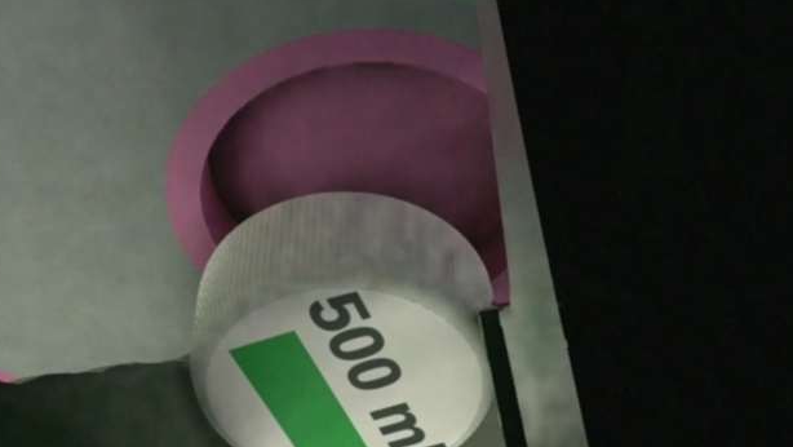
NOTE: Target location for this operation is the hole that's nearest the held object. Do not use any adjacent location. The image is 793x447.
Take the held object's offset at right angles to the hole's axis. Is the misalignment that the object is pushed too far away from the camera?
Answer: Yes
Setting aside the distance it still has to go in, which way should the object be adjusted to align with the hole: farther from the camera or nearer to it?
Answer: Nearer
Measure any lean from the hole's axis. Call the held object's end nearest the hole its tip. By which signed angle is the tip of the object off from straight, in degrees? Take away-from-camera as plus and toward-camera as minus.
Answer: +5°
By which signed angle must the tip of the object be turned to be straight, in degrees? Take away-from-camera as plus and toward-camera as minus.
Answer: -5°
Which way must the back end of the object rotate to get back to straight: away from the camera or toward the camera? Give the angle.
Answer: Away from the camera, 5°
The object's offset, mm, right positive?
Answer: -3 mm
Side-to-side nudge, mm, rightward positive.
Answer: 3 mm
